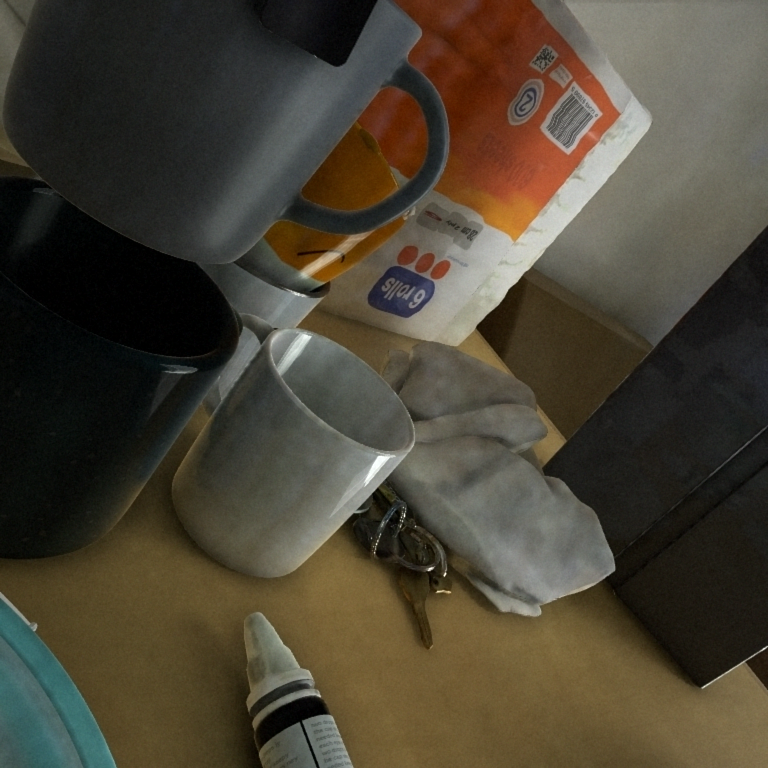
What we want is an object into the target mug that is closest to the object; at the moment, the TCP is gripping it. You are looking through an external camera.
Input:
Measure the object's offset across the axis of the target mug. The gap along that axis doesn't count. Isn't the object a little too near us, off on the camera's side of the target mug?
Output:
Yes
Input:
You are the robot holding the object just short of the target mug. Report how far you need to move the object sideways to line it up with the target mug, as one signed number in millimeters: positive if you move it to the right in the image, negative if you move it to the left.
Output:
+7 mm
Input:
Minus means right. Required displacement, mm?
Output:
-7 mm
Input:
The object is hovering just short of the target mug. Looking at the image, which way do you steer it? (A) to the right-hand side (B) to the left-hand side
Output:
A
